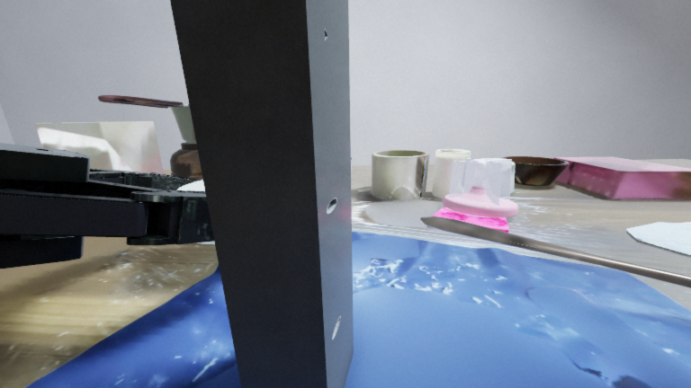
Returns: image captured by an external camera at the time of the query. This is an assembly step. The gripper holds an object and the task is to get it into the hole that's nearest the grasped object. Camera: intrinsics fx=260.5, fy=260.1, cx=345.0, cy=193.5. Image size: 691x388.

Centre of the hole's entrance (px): (332, 205)
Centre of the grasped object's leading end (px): (421, 218)
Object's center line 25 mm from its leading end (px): (510, 239)
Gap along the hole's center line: 30 mm
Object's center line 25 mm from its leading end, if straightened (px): (508, 224)
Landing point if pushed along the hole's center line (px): (332, 211)
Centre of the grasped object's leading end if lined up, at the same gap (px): (421, 211)

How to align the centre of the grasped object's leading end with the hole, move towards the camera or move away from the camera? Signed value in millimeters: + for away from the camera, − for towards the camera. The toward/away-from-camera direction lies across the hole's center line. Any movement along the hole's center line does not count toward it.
0

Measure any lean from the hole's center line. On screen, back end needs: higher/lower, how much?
Higher, 8.3°

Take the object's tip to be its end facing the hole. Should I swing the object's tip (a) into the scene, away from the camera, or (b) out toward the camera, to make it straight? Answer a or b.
b
